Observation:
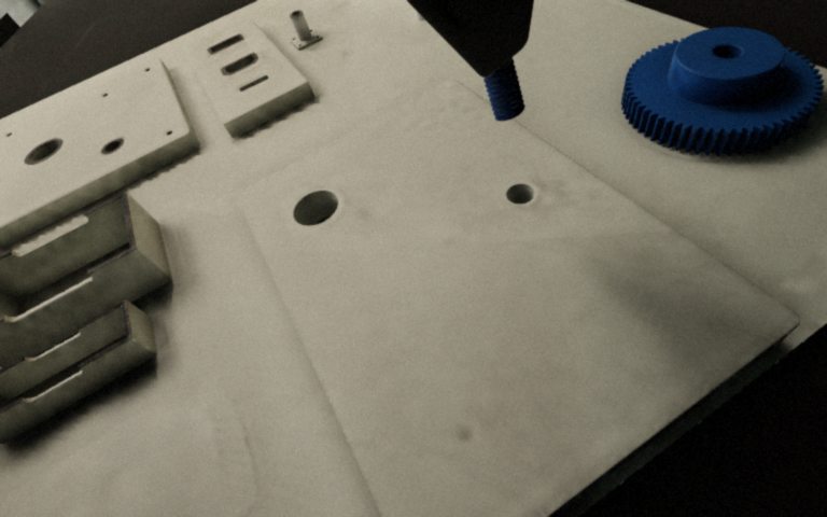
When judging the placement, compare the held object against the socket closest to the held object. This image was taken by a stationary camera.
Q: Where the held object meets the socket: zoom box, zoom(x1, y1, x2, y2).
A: zoom(400, 30, 620, 250)
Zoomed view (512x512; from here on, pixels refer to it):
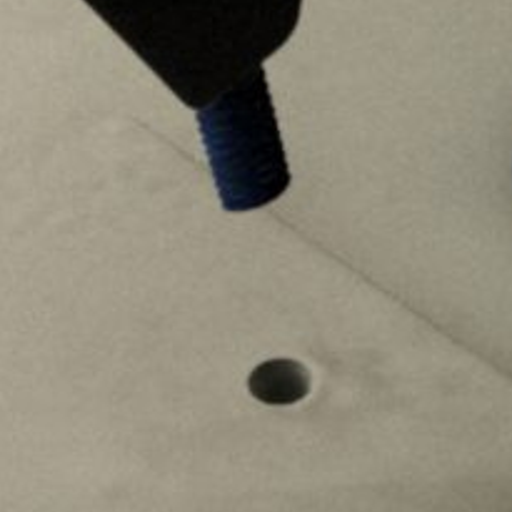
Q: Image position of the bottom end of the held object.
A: (255, 191)
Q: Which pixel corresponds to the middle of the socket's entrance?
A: (280, 380)
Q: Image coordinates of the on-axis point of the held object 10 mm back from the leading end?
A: (232, 107)
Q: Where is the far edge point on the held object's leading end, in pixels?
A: (256, 175)
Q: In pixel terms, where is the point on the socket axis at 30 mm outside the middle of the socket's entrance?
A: (277, 201)
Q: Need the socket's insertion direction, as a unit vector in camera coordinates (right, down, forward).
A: [0.21, 0.59, 0.78]
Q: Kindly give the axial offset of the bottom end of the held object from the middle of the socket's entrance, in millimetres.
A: 35
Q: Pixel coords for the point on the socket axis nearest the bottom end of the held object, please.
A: (277, 167)
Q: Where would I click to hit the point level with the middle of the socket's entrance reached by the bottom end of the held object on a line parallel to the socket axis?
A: (263, 403)
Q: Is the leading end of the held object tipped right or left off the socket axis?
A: Right
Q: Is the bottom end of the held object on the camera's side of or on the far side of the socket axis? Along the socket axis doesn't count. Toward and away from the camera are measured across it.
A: Camera's side
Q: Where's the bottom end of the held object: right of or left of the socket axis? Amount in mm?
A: 2 mm left
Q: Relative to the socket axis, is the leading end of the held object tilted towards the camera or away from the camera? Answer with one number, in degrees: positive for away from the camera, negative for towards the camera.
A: -10
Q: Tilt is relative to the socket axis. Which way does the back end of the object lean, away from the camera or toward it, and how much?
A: Away from the camera, 10 degrees.
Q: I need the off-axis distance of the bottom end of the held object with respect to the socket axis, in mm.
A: 5
